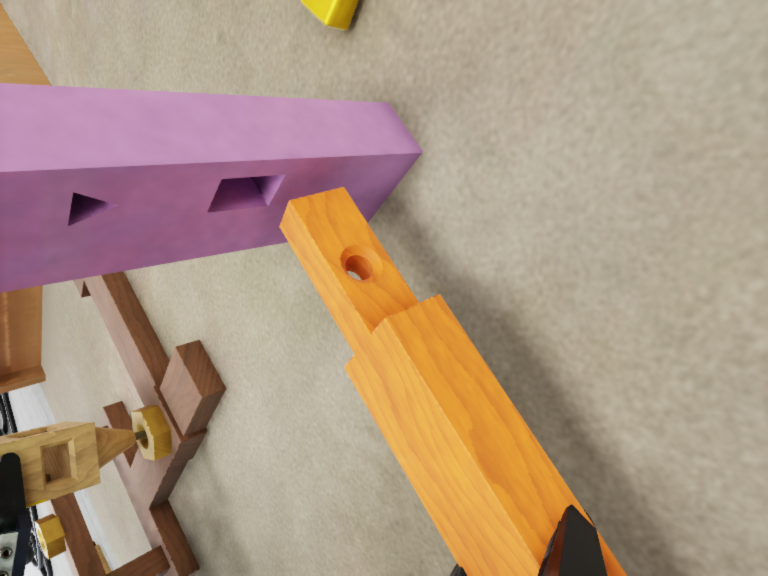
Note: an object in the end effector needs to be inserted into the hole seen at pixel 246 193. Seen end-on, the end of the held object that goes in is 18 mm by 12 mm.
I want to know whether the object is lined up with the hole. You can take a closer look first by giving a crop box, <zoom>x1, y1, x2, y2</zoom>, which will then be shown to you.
<zoom>170, 80, 530, 440</zoom>
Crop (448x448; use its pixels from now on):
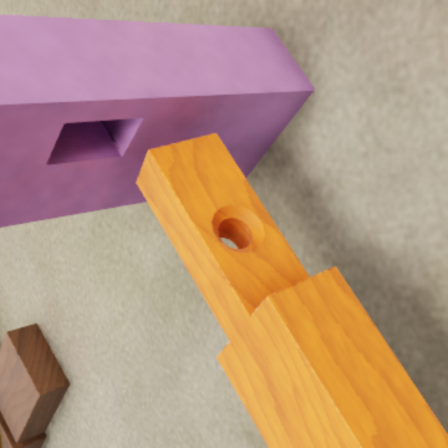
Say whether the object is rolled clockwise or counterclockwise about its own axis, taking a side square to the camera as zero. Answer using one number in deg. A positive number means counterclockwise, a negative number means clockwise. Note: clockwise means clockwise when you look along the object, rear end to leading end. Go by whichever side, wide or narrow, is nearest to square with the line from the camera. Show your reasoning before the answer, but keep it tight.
Across its leading end, its midline runs from (141,166) to (208,148)
Square to the camera, that would run from (141,177) to (210,136)
So it's rolled about 33° clockwise
Answer: -33
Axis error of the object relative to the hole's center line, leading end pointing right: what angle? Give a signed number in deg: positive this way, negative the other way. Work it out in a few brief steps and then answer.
Leading end at (176,157)
50 mm back along its center line: (292,345)
If it were straight, that would be at (290,346)
The difference has a component of 2.2 px right
At about 4.87 px/mm, that's 2.2 / 4.87 = 0.5 mm
Its rear end leans asin(0.5 / 50) = 1° that way, so its leading end points left
Answer: -1
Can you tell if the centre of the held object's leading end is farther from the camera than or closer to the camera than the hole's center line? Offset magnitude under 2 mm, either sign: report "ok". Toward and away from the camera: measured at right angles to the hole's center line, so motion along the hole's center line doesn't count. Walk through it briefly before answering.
Leading end at (176,157), hole at (95,141)
Gap along the axis ≈ 7.1 mm
Pushed straight in, it lands at (161,132)
Its miss has a component of 24.9 px farther from the camera
Scale that way ≈ 2.4 px/mm
Offset = 24.9 / 2.4 = 10.4 mm
Answer: farther
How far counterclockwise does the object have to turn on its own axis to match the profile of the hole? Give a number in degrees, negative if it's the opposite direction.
-10
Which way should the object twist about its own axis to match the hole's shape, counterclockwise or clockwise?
clockwise
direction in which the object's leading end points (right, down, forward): [-0.52, -0.81, 0.27]
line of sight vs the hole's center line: 58°
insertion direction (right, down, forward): [-0.51, -0.82, 0.28]
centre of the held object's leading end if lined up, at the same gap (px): (110,167)
